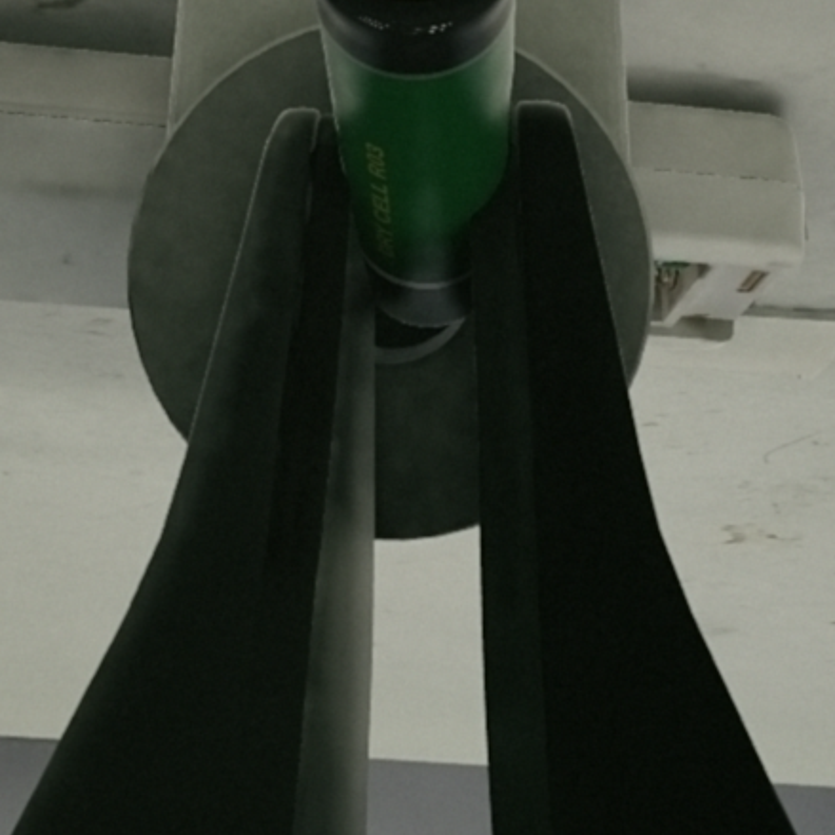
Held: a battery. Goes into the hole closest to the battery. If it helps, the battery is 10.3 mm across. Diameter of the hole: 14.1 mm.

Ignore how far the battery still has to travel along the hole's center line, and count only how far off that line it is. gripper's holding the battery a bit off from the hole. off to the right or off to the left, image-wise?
to the right

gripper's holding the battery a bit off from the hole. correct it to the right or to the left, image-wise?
to the left

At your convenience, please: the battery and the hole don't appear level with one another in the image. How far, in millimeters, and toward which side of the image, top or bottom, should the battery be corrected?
Toward the bottom, 1.8 mm

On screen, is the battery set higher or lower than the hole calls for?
higher

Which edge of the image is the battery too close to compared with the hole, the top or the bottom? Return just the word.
top

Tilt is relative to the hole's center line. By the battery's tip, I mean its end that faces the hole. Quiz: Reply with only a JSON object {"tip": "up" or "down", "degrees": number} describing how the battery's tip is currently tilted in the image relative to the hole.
{"tip": "down", "degrees": 25}
